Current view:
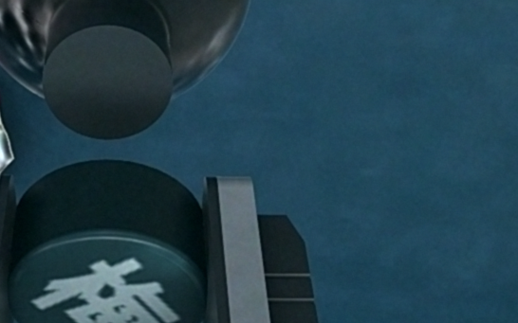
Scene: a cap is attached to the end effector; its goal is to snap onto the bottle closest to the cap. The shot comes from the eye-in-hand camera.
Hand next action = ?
Swing the cap's tail end 12° to the near side, pivoting on its leading end. Move the cap 1 mm left and 6 mm to the near side. Then guide it straight on.
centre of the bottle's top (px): x=107, y=84
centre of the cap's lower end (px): x=109, y=226
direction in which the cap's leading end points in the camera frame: [0.04, -0.63, 0.78]
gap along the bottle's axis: 35 mm
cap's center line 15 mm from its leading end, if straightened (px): x=108, y=289
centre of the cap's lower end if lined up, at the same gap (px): x=105, y=194
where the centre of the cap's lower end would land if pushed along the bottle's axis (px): x=110, y=112
